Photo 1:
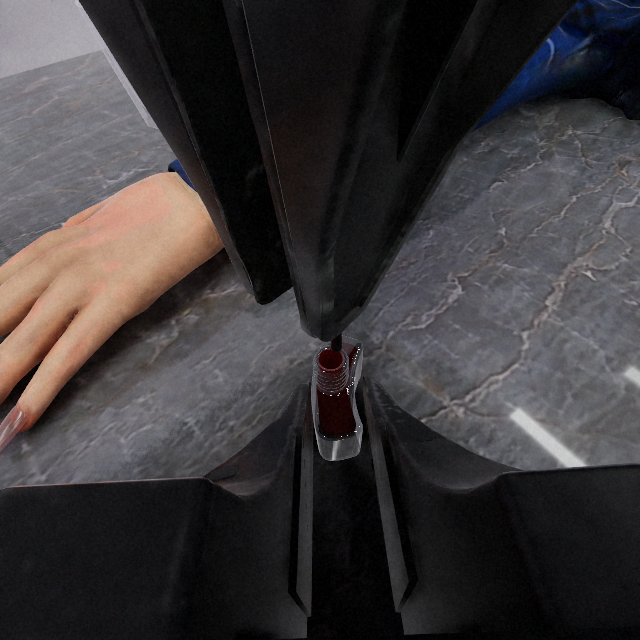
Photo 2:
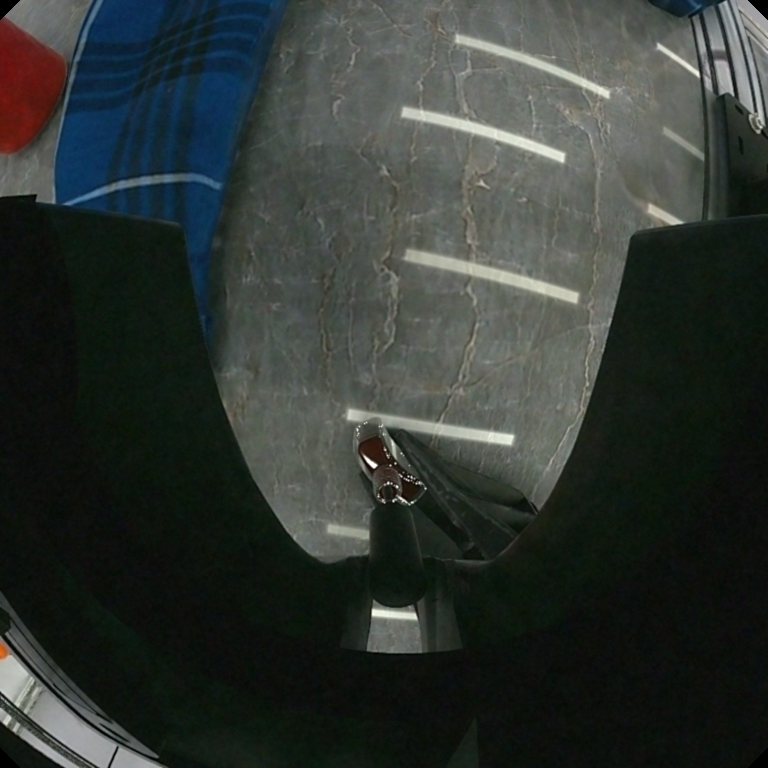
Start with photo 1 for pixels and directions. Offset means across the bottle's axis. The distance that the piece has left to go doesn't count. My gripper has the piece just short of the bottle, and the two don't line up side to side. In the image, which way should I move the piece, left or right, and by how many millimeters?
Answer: Left, 2.1 mm

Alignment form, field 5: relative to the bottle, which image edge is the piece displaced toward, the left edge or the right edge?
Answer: Right edge

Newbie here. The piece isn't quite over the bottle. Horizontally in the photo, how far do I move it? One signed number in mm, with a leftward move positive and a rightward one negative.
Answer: +2.1 mm

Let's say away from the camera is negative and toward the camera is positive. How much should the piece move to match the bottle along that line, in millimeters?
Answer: +2.5 mm

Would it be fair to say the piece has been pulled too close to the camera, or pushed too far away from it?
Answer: pushed
